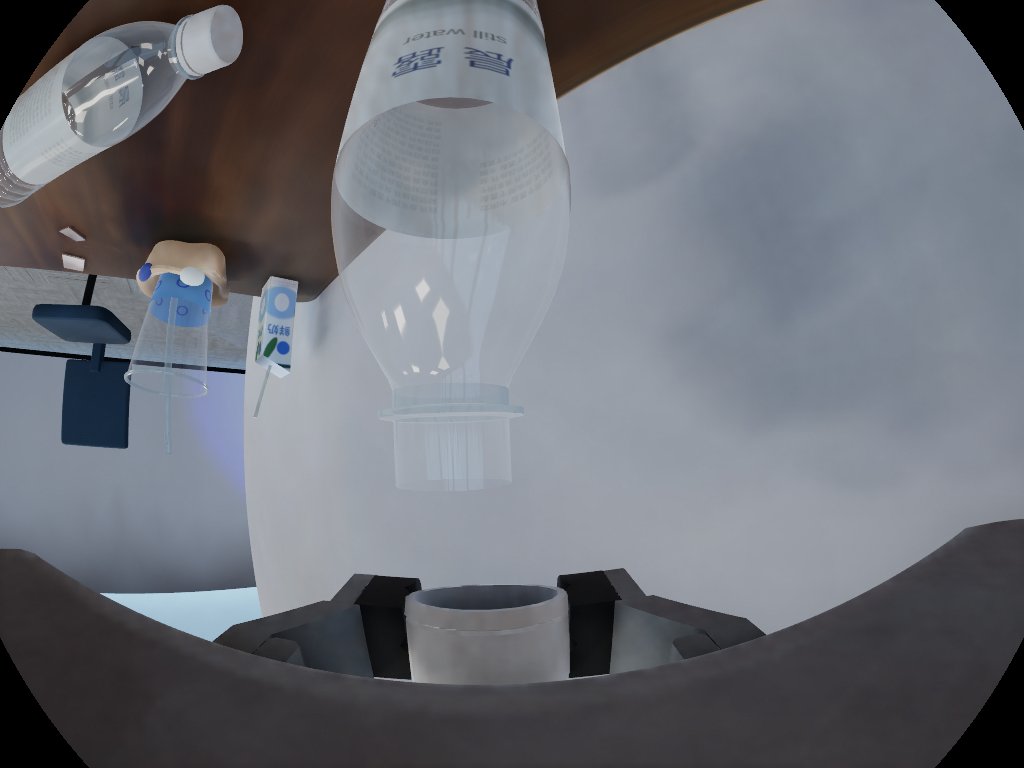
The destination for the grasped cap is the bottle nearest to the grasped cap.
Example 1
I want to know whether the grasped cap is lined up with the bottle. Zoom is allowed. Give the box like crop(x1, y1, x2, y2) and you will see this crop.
crop(250, 270, 740, 760)
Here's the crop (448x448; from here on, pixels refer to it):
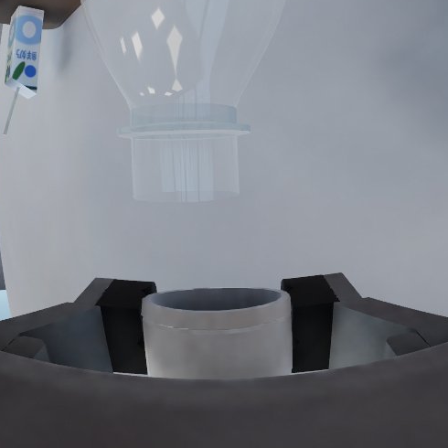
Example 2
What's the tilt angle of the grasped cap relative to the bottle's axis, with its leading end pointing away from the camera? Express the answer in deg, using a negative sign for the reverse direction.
+12
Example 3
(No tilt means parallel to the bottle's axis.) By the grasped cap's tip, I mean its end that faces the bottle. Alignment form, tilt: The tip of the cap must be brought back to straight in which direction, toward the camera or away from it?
The tip must be brought back 12° toward the camera.
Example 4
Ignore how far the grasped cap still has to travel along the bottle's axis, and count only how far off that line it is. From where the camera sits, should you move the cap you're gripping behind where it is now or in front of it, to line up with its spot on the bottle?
Behind
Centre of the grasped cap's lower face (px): (215, 297)
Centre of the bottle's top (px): (183, 137)
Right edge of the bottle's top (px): (249, 134)
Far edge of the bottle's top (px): (185, 140)
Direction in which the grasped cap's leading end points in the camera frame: [-0.05, -0.94, 0.35]
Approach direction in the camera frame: [-0.05, -0.99, 0.14]
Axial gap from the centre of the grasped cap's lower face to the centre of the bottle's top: 0.0352 m
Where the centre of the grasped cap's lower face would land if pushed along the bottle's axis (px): (207, 131)
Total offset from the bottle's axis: 0.0170 m
